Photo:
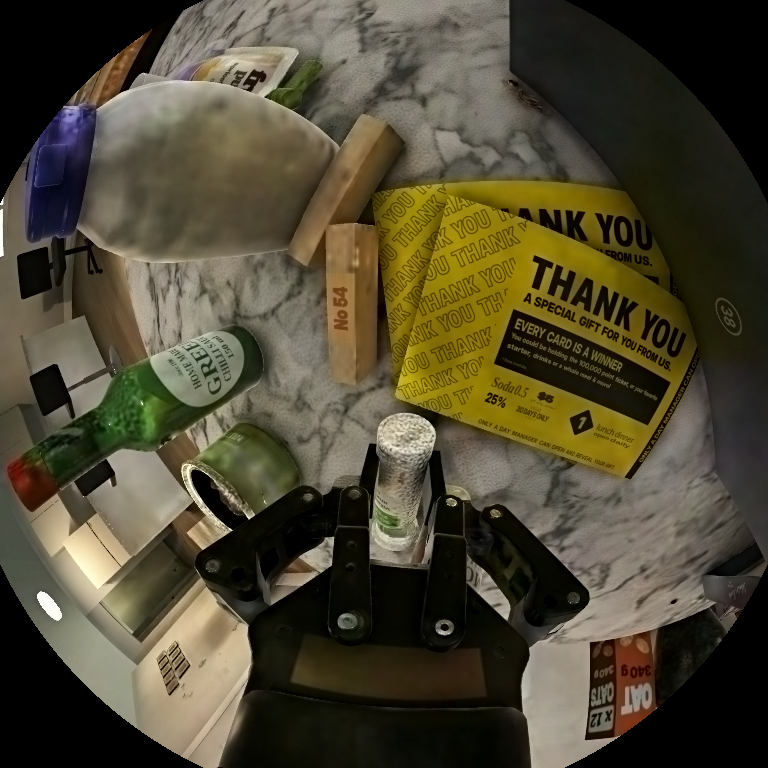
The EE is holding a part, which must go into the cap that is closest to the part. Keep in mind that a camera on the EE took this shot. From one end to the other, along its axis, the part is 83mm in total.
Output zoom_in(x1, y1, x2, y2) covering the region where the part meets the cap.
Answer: zoom_in(350, 390, 510, 550)
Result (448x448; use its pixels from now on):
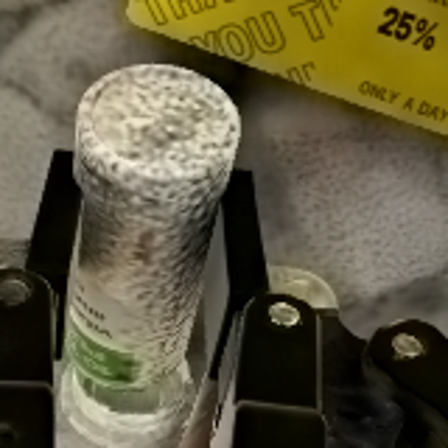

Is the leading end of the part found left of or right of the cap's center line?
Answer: left

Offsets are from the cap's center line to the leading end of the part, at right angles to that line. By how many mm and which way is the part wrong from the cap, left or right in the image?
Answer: 2.8 mm left

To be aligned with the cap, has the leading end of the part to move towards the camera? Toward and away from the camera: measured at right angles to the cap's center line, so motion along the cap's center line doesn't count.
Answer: yes

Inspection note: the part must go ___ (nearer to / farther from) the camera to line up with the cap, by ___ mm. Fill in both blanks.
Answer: Nearer to, 2.6 mm

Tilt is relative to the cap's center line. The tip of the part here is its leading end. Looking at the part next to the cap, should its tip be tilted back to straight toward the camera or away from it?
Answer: Its tip should be tilted back toward the camera.
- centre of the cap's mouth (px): [132, 369]
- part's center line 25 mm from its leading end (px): [132, 299]
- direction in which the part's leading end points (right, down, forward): [-0.05, 0.82, 0.58]
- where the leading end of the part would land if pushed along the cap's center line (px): [122, 359]
